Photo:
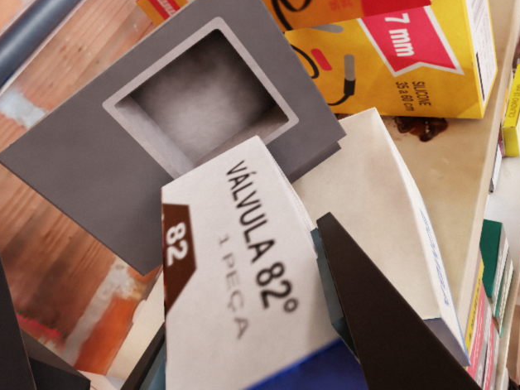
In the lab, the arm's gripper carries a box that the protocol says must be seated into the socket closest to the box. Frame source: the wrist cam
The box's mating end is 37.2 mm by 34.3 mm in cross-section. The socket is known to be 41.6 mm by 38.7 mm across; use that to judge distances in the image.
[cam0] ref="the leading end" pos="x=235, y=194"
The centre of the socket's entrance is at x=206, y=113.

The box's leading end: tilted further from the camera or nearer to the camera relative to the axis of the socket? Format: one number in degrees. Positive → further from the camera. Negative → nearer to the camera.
-5
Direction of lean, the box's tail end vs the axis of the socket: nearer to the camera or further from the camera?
Further
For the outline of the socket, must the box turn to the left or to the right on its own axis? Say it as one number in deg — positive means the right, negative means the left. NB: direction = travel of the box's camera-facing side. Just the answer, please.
-7
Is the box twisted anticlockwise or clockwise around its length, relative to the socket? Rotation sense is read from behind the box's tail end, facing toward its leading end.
Clockwise
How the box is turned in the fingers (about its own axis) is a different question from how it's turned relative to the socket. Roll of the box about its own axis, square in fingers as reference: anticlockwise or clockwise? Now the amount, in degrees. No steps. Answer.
Clockwise, 7 degrees
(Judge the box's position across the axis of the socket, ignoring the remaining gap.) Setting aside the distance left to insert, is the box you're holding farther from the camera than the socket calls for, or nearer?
Farther
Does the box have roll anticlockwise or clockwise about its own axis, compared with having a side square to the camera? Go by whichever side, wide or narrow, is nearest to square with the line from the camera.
Anticlockwise
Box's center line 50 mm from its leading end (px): x=271, y=322
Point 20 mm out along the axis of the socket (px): x=208, y=136
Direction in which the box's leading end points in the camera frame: [-0.23, -0.47, 0.85]
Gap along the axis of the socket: 0.006 m
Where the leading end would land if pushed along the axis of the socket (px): x=233, y=185
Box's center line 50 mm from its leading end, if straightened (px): x=259, y=312
